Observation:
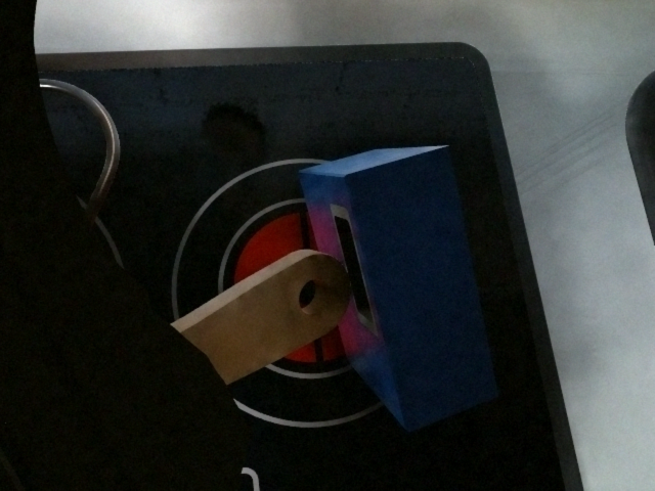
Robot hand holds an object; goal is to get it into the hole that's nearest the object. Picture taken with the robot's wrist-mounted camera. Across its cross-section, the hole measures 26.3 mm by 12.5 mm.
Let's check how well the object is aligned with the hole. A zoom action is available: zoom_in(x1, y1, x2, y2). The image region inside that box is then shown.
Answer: zoom_in(100, 120, 410, 430)
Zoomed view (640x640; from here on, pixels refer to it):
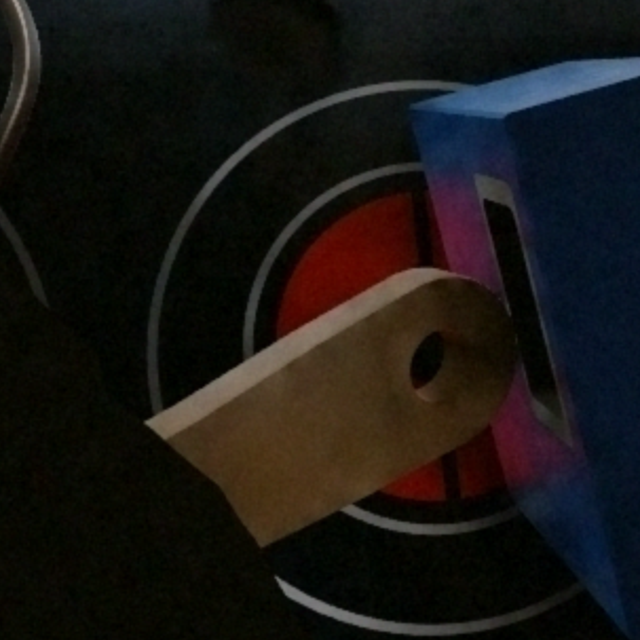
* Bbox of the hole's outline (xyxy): [481, 197, 565, 424]
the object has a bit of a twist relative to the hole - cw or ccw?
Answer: cw
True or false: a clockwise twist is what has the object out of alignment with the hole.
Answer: True
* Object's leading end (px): x=498, y=321
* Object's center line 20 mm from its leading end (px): x=361, y=396
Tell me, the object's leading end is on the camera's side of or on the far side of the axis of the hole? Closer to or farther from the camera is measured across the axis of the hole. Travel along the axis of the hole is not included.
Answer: Far side
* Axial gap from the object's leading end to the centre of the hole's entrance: 2.7 mm
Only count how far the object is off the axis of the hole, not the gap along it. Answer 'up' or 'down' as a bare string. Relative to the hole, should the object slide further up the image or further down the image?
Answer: up
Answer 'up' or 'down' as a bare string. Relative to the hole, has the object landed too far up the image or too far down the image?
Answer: down
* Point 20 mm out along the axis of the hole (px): x=362, y=359
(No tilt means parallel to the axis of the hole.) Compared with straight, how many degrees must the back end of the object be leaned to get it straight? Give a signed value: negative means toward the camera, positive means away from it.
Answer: +16°
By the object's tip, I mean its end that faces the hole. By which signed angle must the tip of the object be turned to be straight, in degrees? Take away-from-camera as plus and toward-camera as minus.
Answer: -16°
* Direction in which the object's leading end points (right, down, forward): [0.78, -0.40, 0.48]
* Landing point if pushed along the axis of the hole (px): x=519, y=314
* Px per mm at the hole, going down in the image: 8.4
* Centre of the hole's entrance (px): x=522, y=308
